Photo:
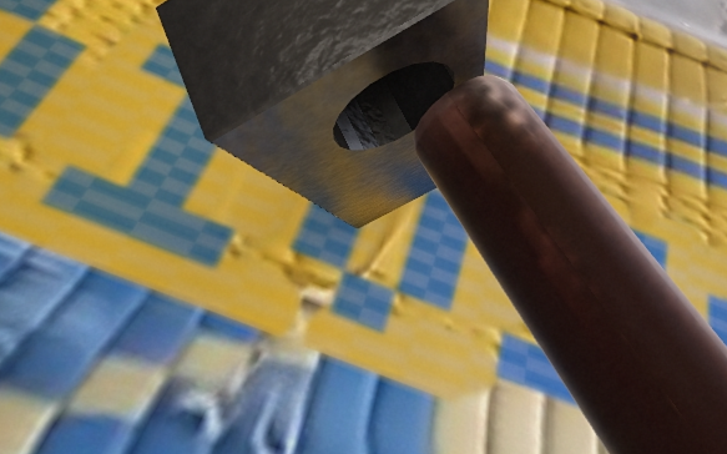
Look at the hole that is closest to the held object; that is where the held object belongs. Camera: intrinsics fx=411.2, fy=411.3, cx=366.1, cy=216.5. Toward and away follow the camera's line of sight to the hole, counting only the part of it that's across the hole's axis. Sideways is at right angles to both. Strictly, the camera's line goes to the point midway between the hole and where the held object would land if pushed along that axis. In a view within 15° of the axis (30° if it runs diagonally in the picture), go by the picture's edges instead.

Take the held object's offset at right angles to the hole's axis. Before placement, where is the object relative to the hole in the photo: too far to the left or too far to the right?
It's too far to the right.
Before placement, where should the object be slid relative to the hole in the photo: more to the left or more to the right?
It should be slid more to the left.
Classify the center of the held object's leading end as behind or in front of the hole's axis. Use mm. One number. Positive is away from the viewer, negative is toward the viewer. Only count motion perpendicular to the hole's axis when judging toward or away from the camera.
5.6
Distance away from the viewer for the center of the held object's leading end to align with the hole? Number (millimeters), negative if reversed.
-5.6
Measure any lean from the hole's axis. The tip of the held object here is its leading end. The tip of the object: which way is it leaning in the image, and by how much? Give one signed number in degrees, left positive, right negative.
4°
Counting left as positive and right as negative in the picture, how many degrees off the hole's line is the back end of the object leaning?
-4°
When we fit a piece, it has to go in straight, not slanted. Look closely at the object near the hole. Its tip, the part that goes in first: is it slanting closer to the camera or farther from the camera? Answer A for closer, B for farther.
B
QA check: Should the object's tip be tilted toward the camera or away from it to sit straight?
The tip should be tilted 4° toward the camera.
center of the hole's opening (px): (394, 111)
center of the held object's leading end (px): (458, 115)
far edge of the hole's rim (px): (410, 132)
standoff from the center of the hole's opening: 5.2 mm
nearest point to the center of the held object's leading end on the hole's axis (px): (406, 133)
